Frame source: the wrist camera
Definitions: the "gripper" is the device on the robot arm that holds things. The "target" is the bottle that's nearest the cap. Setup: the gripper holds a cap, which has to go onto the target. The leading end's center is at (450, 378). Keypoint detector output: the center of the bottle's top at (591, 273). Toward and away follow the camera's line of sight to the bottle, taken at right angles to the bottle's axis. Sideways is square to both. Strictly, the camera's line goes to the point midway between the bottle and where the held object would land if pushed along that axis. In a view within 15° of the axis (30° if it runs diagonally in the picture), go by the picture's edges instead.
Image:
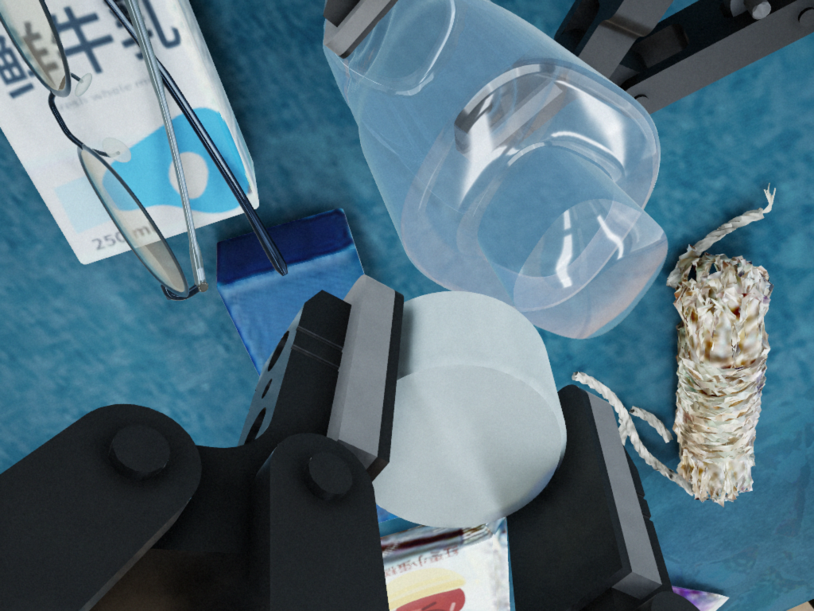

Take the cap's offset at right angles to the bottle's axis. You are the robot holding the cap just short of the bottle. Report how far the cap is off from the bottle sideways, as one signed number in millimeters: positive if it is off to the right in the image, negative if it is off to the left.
-29.7 mm
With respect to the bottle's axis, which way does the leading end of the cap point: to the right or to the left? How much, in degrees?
10° right
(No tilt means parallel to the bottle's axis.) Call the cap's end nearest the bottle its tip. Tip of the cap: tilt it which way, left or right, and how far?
10° to the left
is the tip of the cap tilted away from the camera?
yes
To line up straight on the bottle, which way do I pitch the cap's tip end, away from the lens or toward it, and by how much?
Toward the lens, 8°
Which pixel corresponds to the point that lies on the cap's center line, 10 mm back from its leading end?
(452, 416)
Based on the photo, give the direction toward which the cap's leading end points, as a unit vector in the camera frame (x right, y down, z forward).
[0.01, -0.53, 0.85]
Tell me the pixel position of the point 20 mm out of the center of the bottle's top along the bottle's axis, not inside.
(647, 341)
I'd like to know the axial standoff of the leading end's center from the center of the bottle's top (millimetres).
4.8
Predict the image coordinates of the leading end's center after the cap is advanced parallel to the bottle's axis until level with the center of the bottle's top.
(442, 360)
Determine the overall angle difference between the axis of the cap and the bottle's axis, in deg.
13
